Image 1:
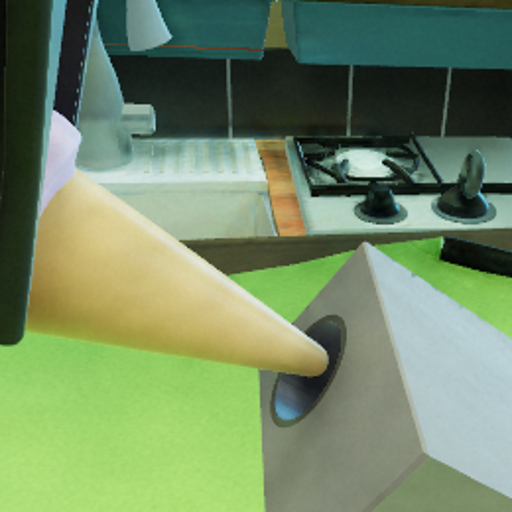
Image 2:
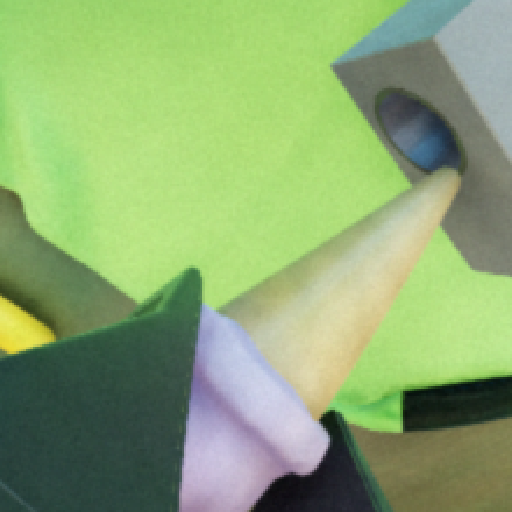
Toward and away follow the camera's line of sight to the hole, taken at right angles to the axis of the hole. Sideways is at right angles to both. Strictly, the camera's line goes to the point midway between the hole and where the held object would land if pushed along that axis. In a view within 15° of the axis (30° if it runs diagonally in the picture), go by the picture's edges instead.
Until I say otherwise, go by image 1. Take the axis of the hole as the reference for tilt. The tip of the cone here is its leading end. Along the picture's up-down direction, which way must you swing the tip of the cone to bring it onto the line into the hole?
Downward

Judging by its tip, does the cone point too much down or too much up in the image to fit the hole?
up

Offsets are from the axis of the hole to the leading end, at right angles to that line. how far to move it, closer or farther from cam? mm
farther, 11.2 mm

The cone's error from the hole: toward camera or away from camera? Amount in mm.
Toward camera, 11.2 mm.

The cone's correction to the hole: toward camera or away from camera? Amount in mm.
Away from camera, 11.2 mm.
